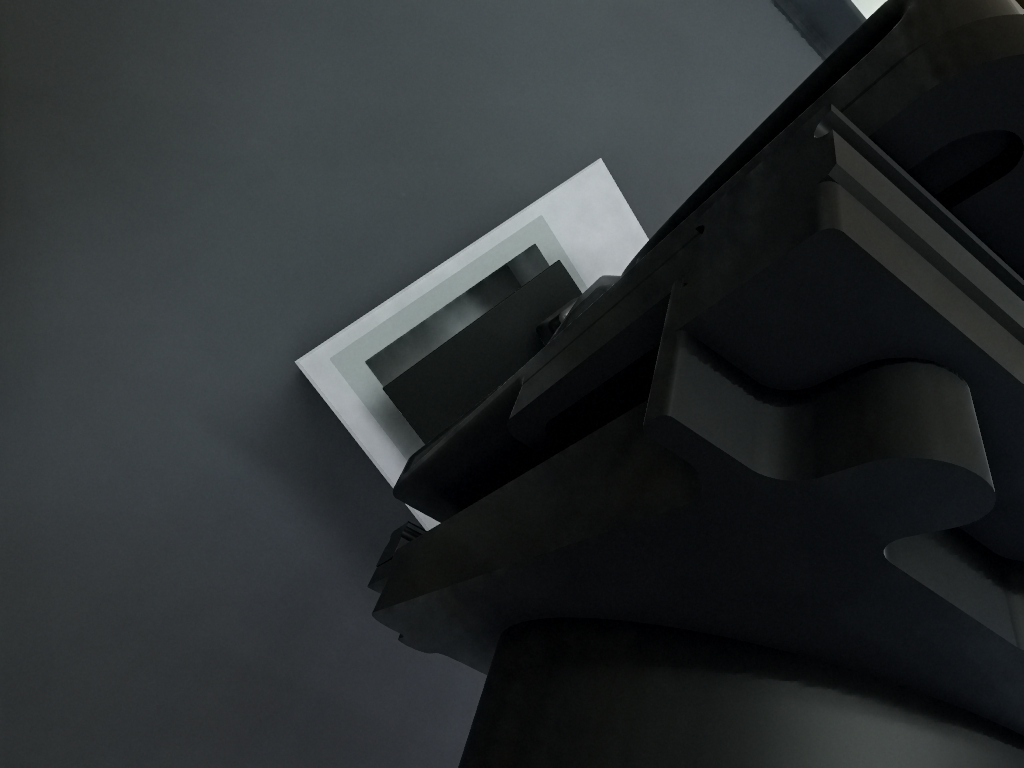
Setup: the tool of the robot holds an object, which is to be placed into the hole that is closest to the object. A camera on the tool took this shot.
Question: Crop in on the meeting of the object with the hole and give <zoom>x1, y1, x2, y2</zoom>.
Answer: <zoom>240, 120, 860, 740</zoom>
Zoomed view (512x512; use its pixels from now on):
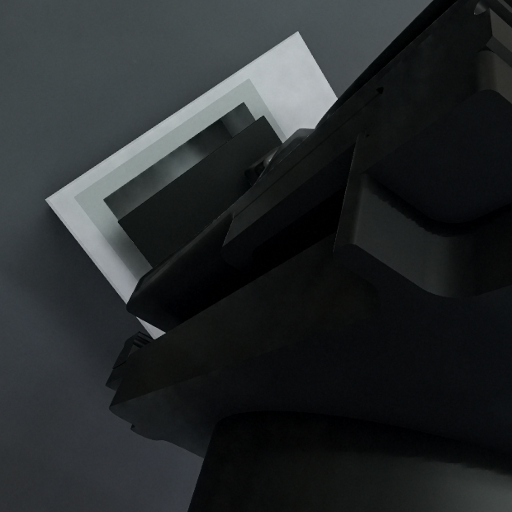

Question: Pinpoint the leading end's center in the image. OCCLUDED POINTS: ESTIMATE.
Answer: (237, 228)

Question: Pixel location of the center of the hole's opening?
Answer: (219, 209)

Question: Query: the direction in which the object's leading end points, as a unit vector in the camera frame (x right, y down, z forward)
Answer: [-0.27, 0.01, 0.96]

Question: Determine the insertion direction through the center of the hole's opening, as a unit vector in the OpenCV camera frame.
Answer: [-0.34, 0.00, 0.94]

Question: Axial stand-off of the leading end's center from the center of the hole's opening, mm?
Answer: 15 mm

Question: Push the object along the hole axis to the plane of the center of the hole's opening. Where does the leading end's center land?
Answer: (224, 227)

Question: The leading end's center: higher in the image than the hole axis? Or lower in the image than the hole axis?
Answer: Lower

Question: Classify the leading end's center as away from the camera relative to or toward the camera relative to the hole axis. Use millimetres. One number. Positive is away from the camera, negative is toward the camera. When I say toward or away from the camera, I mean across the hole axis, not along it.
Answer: 2

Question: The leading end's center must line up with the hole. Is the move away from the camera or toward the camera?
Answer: Toward

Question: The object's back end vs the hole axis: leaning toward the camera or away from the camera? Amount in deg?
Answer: Toward, 4°
